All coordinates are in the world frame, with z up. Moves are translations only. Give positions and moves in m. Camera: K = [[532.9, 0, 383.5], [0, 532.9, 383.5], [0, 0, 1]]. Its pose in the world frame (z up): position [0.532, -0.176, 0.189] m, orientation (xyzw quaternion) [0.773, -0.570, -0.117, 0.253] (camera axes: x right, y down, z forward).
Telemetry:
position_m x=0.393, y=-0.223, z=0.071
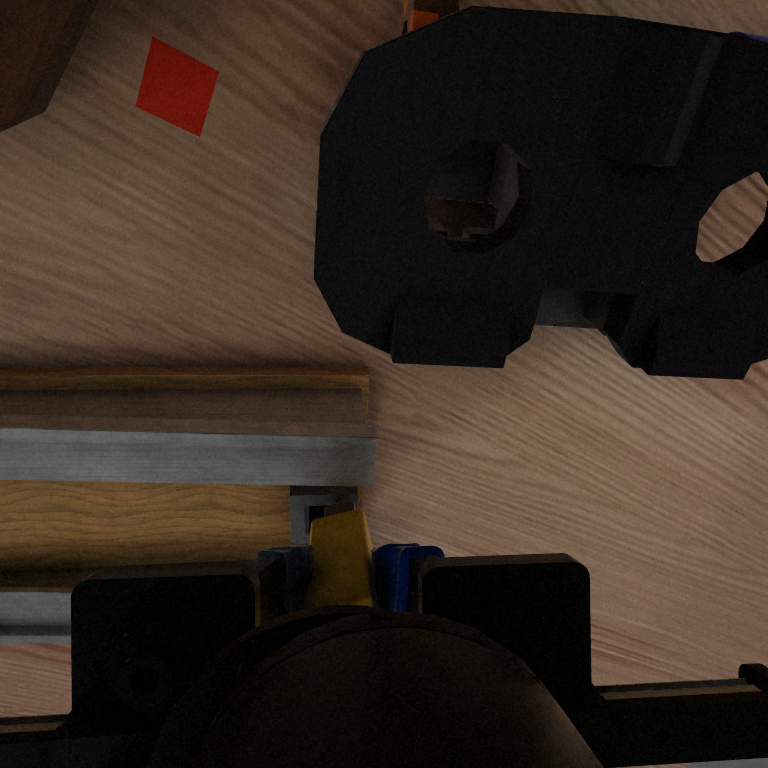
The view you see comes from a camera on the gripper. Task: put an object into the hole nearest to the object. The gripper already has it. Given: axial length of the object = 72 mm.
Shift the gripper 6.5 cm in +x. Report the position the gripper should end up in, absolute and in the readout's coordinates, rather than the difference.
x=0.458, y=-0.223, z=0.071
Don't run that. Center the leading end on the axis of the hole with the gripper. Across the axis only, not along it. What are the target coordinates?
x=0.384, y=-0.218, z=0.071
